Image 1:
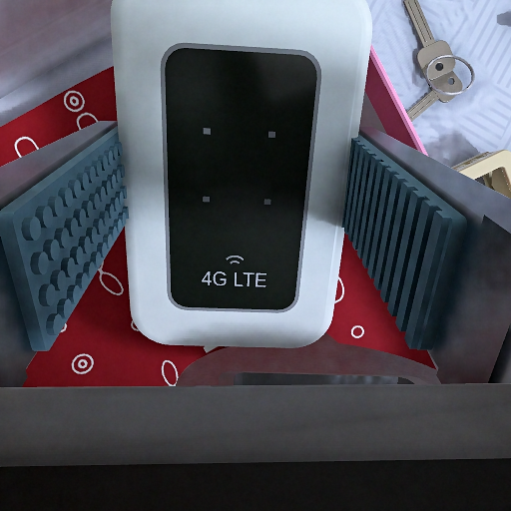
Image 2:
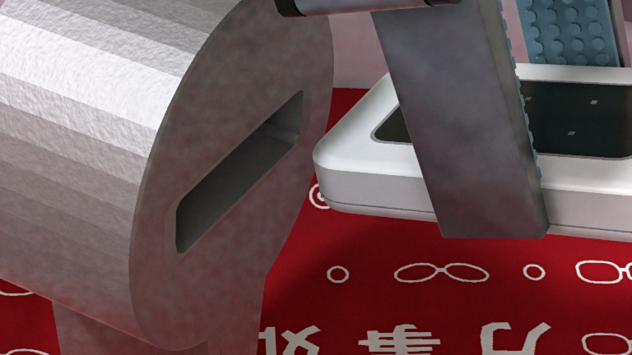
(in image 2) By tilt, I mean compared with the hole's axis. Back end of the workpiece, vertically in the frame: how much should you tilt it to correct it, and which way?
13.1°, down

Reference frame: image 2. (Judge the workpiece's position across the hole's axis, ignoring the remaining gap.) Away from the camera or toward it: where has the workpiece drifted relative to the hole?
Away from it

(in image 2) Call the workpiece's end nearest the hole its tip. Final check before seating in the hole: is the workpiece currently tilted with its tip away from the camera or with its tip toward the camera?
It is tilted with its tip 9.7° away from the camera.

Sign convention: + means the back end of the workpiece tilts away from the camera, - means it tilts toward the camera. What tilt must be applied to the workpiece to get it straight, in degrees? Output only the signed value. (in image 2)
+9.7

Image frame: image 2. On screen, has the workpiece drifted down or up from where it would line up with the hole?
Up

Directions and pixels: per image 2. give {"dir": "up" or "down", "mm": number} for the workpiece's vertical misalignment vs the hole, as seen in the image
{"dir": "up", "mm": 17.9}

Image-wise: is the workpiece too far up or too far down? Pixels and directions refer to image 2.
Too far up
